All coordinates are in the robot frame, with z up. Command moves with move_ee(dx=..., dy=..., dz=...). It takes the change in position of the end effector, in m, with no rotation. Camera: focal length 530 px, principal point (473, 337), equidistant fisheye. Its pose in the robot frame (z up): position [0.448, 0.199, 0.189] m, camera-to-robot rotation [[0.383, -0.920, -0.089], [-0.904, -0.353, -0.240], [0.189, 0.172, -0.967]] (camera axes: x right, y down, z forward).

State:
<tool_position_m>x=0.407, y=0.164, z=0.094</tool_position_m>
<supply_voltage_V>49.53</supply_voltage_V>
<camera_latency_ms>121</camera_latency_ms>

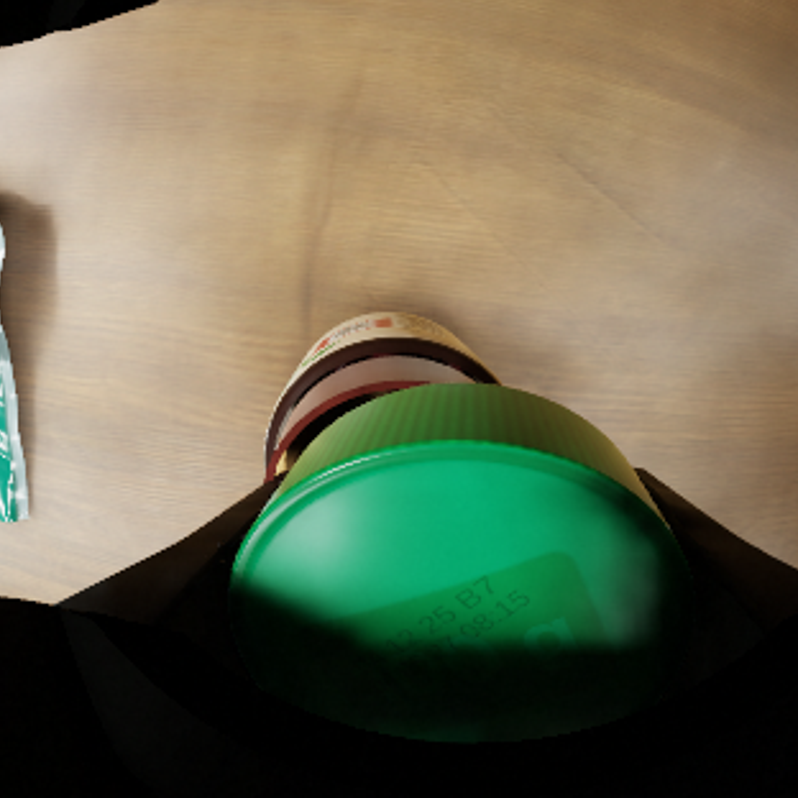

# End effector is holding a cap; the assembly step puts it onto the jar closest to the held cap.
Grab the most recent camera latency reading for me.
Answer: 121 ms

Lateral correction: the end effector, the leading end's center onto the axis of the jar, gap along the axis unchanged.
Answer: move_ee(dx=-0.003, dy=0.008, dz=0.000)
